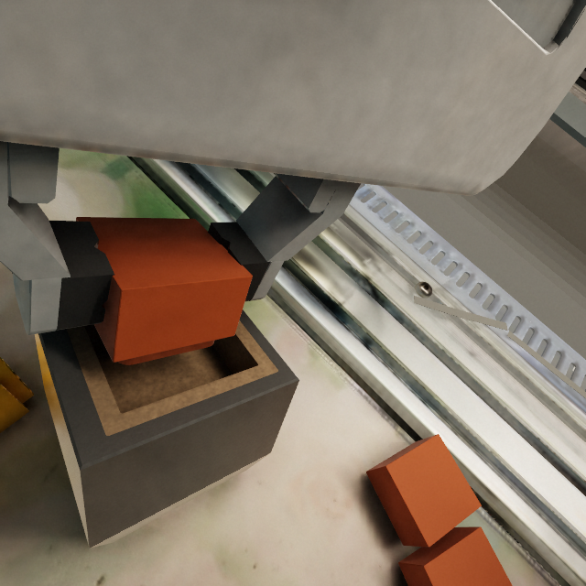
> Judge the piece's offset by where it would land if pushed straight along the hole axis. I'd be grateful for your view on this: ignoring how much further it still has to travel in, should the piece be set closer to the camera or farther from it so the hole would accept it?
closer

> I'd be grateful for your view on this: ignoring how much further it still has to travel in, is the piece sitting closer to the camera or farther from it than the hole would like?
farther

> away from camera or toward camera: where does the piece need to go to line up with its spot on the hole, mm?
toward camera, 3 mm

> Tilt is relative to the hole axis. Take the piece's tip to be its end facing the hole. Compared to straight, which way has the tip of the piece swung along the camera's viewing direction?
Toward the camera

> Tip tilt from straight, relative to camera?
4.5° toward the camera.

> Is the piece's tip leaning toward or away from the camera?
It's leaning toward the camera.

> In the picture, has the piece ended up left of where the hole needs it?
Yes

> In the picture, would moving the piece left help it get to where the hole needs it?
No

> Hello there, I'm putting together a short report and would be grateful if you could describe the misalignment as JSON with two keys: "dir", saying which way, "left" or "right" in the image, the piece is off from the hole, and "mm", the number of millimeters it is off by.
{"dir": "left", "mm": 5}

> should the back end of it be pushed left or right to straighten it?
left

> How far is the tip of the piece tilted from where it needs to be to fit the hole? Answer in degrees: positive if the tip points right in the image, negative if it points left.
-4.5°
